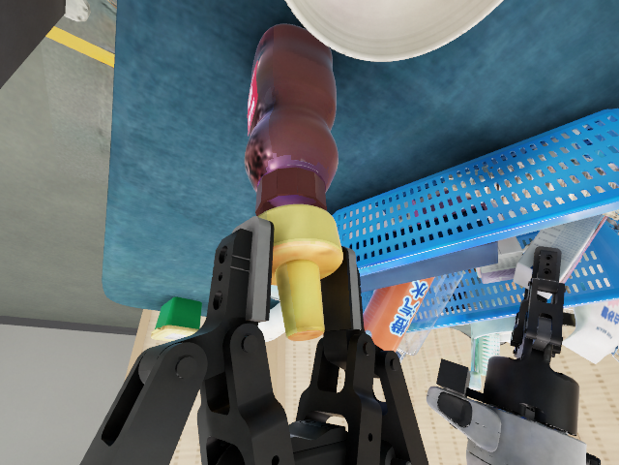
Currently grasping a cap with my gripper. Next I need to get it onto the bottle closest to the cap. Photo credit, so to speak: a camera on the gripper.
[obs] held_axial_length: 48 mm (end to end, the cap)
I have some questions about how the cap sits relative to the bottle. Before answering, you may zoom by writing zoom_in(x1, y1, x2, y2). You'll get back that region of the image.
zoom_in(170, 160, 440, 430)
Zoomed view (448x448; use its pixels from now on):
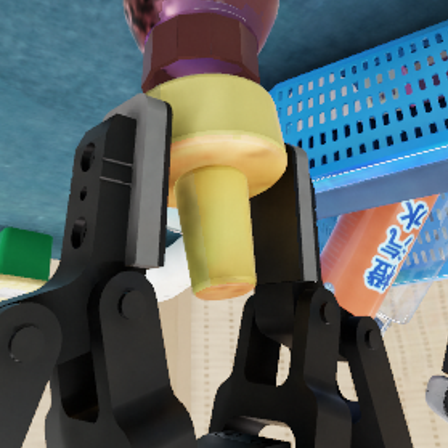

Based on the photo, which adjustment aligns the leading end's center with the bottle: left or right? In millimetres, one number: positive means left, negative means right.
-0.1

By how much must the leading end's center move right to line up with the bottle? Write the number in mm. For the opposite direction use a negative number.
0.1

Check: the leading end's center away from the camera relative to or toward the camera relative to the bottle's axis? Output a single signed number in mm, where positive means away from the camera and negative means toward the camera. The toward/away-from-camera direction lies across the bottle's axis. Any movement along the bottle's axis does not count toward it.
-4.3

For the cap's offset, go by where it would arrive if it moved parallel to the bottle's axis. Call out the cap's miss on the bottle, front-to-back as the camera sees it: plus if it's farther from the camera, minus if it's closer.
-4.3 mm

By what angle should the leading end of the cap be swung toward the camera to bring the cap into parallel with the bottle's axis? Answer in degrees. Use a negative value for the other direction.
0.7

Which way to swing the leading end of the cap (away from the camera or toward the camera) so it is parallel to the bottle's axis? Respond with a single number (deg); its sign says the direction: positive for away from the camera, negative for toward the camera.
-0.7

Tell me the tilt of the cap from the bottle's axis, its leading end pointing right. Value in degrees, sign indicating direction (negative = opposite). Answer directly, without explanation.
-6.4

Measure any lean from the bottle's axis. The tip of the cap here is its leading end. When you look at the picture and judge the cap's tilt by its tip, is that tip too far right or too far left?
The tip is too far left.
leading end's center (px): (201, 116)
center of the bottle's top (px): (201, 92)
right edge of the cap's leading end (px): (273, 109)
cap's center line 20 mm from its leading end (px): (210, 181)
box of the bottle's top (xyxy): [142, 54, 260, 123]
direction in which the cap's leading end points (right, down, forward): [-0.14, -0.84, 0.53]
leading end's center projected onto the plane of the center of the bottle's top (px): (201, 83)
